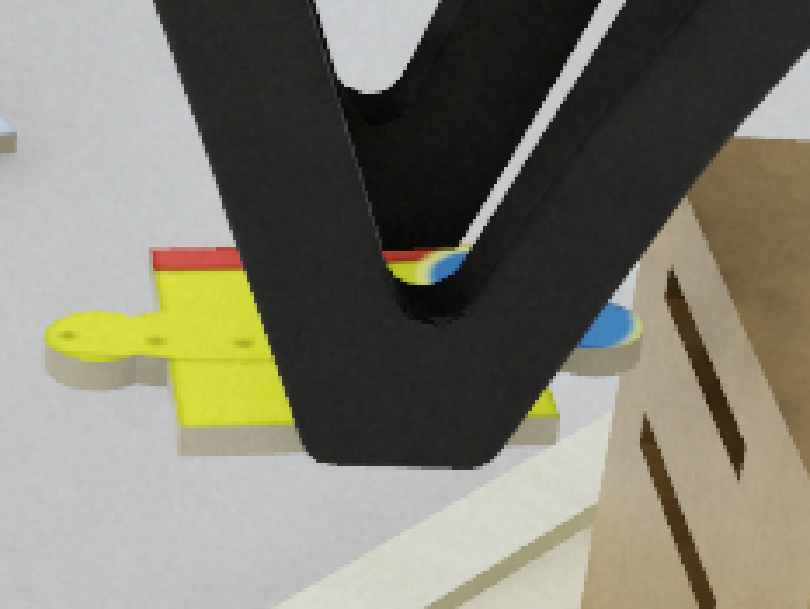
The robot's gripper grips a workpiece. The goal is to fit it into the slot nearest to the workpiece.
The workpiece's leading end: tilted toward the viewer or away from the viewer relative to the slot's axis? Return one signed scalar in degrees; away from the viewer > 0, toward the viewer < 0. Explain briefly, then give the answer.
If it were straight, the workpiece would be seen about 76° from end-on
It's seen about 78° from end-on
Its rear end leans 78 - 76 = 2° away from the viewer, so its leading end points toward the viewer
=> -2
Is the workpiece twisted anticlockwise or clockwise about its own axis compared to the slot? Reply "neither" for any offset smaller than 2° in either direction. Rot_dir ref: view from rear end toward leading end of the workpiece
neither
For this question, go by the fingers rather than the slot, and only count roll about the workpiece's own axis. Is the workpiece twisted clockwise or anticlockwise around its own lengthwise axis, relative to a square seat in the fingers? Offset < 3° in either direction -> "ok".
ok
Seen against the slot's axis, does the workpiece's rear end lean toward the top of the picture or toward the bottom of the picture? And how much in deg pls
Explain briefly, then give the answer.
Leading end at [641, 336]
30 mm back along its center line: [268, 346]
If it were straight, that would be at [270, 322]
The difference has a component of 24.1 px toward the bottom of the picture
At about 12.74 px/mm, that's 24.1 / 12.74 = 1.9 mm
Its rear end leans asin(1.9 / 30) = 4° that way, so its leading end points toward the top of the picture
=> 4° down
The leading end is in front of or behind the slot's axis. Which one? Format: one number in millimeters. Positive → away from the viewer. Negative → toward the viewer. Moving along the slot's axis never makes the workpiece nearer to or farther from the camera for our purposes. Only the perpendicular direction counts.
-1.2
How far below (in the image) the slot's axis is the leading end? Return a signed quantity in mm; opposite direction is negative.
-2.4
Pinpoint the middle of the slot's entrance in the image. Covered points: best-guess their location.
[703, 369]
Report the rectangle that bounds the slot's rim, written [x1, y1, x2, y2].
[664, 263, 746, 484]
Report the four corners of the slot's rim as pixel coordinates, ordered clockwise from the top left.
[670, 263], [746, 446], [739, 484], [664, 298]
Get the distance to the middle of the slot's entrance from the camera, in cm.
30.3 cm
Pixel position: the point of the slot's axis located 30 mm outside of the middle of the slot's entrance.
[337, 355]
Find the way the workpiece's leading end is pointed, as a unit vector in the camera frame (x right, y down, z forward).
[0.98, -0.02, 0.21]
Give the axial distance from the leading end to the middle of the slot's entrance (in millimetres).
5.6
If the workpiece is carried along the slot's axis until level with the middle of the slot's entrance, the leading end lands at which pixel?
[708, 339]
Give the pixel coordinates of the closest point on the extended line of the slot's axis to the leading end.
[636, 366]
